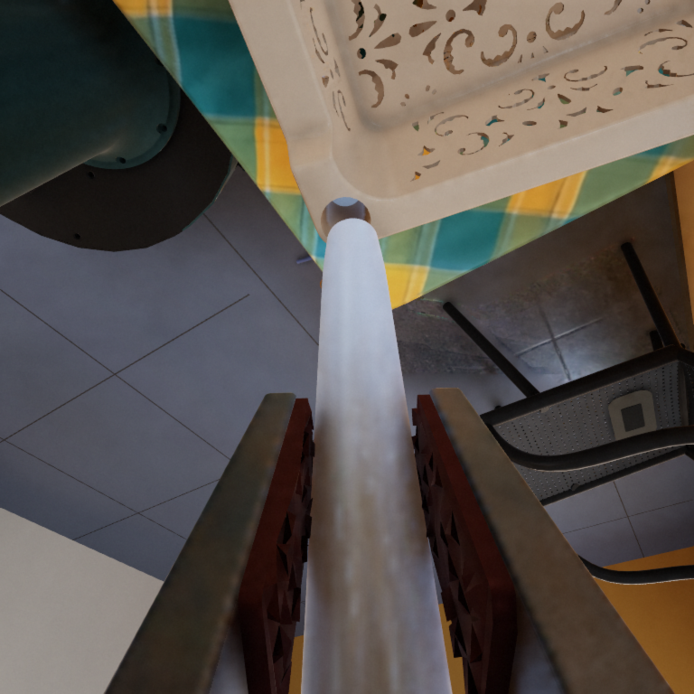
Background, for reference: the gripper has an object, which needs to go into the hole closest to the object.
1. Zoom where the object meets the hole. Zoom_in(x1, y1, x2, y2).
zoom_in(240, 140, 490, 390)
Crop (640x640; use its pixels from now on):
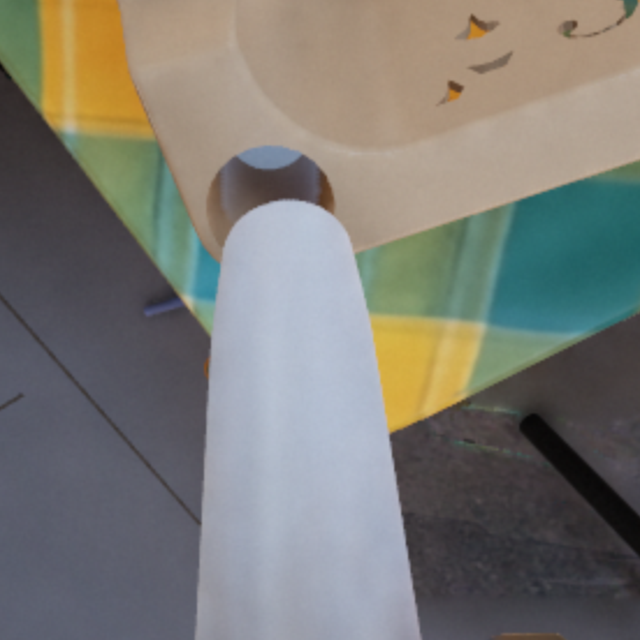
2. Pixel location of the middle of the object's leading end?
x=287, y=258
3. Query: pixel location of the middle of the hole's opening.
x=270, y=209
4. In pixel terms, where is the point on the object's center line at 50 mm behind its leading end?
x=303, y=565
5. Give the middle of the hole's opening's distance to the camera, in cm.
14.3 cm
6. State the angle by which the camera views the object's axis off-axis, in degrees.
29.8 deg
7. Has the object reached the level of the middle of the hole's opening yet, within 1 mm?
no
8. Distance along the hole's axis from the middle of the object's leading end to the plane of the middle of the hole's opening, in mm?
14.6 mm
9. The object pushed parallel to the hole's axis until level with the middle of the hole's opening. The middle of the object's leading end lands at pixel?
x=285, y=207
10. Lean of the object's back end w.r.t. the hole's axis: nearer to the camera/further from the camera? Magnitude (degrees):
further, 4.2 deg
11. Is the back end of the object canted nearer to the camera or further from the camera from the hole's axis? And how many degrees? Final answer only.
further, 4.2 deg
